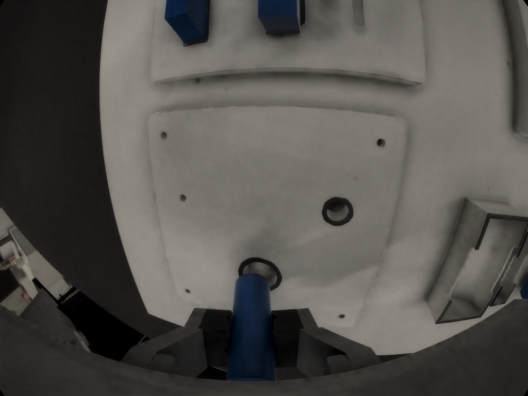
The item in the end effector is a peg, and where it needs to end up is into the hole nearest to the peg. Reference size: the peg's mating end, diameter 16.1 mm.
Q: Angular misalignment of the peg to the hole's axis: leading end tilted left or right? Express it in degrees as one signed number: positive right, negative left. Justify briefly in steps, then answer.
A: Leading end at (252, 285)
30 mm back along its center line: (251, 338)
If it were straight, that would be at (232, 334)
The difference has a component of 19.5 px right
At about 2.69 px/mm, that's 19.5 / 2.69 = 7.2 mm
Its rear end leans asin(7.2 / 30) = 14° that way, so its leading end points left
=> -14
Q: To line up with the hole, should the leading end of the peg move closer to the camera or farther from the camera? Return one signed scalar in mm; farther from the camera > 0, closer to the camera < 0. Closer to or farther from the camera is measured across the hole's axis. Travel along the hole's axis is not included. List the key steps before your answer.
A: Leading end at (252, 285), hole at (259, 276)
Gap along the axis ≈ 7.0 mm
Pushed straight in, it lands at (255, 275)
Its miss has a component of 1.3 px farther from the camera
Scale that way ≈ 1.48 px/mm
Offset = 1.3 / 1.48 = 0.9 mm
=> -0.9
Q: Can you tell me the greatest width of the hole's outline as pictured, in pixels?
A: 35 px
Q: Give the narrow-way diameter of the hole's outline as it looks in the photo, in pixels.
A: 25 px
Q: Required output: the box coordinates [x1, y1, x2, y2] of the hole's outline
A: [243, 262, 277, 288]
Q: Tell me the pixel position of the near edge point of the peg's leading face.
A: (256, 272)
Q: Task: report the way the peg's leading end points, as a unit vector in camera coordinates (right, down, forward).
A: [-0.03, -0.37, 0.93]
